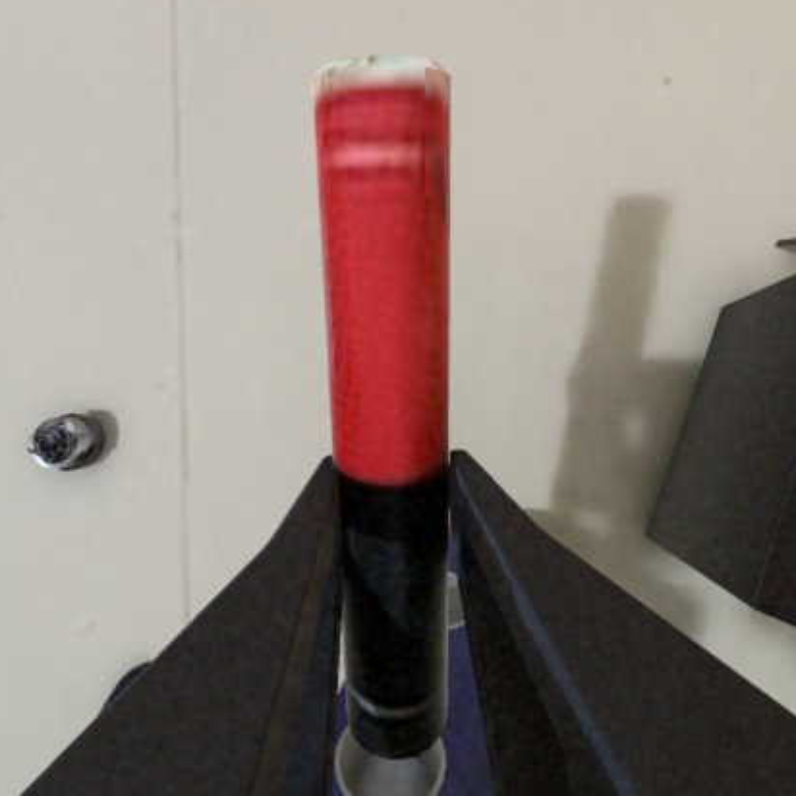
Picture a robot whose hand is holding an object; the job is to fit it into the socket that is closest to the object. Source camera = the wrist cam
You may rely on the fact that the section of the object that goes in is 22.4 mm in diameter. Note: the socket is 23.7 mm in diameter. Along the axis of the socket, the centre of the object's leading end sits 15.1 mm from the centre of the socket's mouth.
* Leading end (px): (396,714)
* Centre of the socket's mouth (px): (390,756)
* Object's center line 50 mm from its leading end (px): (391,520)
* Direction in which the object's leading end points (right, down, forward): [0.02, 0.97, 0.26]
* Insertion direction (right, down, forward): [0.00, 0.96, 0.26]
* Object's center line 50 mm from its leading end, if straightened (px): (396,521)
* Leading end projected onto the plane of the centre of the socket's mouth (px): (396,764)

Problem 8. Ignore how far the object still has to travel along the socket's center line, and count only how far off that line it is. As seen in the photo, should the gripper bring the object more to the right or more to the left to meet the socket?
It should bring it more to the left.

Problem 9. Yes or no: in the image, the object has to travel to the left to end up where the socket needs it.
Yes

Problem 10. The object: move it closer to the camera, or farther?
Farther

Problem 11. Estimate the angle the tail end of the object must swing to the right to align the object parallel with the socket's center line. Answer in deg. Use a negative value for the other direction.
1.1

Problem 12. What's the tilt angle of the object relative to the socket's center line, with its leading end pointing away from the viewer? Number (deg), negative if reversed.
-0.5
